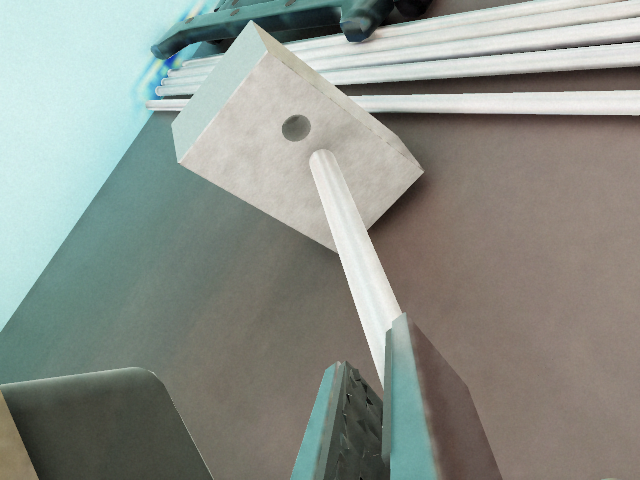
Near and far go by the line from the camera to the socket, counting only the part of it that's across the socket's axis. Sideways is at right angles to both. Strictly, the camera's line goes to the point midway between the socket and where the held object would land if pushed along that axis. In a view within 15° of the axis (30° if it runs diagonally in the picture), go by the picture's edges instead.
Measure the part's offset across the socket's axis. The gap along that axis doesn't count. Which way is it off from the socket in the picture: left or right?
Right
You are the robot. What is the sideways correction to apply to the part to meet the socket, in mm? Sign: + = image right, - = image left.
-3.3 mm
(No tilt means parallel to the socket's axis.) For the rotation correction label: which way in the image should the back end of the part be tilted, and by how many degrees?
Right, 3°
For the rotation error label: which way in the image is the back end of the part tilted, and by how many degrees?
Left, 3°
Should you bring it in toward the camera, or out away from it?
In toward the camera
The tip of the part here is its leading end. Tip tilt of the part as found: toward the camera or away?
As found, the tip is tilted 10° away from the camera.
